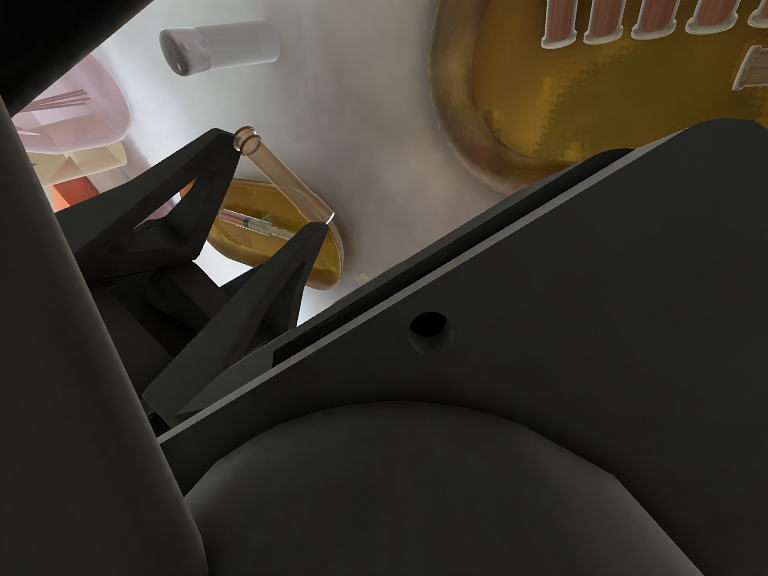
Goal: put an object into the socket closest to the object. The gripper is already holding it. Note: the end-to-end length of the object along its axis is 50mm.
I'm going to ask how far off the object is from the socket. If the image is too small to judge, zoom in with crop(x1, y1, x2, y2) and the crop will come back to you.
crop(300, 180, 400, 280)
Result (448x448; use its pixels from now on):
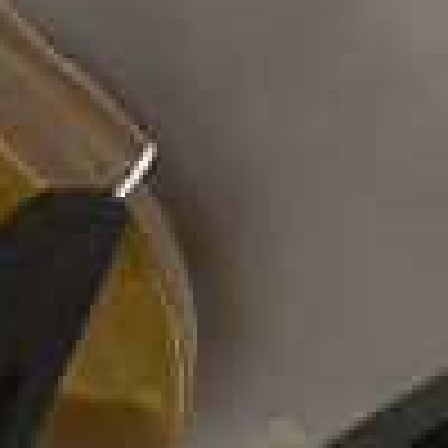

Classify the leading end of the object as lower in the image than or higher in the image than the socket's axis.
lower

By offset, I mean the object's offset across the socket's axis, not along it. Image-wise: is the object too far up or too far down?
Too far down

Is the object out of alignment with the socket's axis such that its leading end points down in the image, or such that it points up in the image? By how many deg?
up, 16°

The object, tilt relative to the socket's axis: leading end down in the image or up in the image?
up

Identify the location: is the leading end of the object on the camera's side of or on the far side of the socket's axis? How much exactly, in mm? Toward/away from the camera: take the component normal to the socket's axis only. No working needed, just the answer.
far side, 9.5 mm

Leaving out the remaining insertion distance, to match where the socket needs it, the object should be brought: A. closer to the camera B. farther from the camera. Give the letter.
A
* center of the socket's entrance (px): (112, 183)
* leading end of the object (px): (265, 425)
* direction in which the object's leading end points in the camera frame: [-0.52, -0.85, -0.09]

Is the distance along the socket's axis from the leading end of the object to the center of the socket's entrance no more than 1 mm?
no
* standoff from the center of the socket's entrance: 22.0 mm
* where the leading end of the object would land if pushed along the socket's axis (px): (81, 255)
